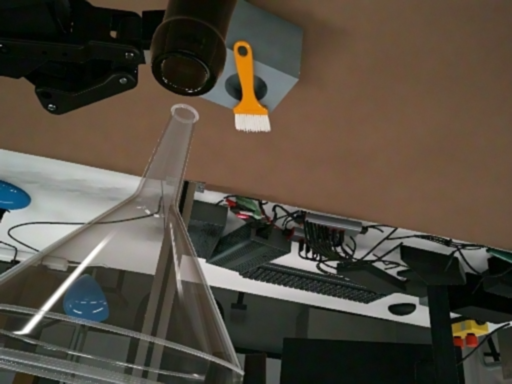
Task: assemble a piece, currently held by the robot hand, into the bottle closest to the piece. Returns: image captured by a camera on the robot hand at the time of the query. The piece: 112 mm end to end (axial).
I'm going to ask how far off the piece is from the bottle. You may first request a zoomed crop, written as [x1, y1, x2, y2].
[30, 0, 250, 220]
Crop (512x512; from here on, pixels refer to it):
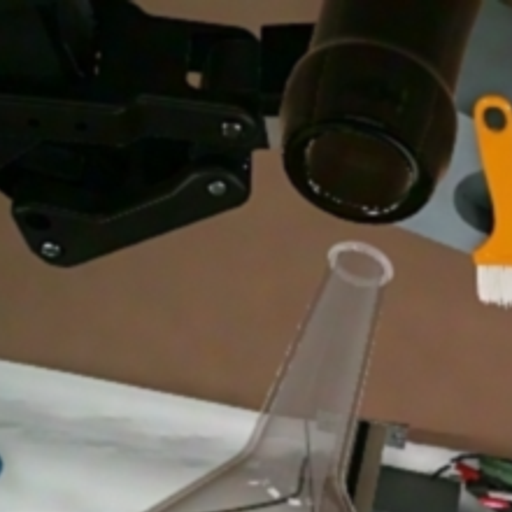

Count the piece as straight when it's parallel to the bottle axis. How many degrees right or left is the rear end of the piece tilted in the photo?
4° left.

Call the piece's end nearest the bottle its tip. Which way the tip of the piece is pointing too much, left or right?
It points too much to the right.

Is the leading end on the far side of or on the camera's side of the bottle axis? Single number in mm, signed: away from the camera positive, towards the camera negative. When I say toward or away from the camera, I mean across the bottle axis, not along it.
9.0

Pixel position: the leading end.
(361, 261)

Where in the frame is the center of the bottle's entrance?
(357, 174)

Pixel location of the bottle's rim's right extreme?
(410, 190)

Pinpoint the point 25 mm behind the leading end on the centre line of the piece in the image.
(324, 371)

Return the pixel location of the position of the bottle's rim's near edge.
(365, 137)

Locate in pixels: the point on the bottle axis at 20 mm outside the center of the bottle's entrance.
(335, 259)

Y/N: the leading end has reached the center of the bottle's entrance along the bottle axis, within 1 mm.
No

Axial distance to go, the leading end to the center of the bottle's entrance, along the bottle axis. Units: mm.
12.2 mm

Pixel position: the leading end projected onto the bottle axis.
(344, 225)

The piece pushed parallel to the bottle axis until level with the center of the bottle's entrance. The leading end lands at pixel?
(373, 211)

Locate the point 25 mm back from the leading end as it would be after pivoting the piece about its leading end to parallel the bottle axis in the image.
(335, 372)
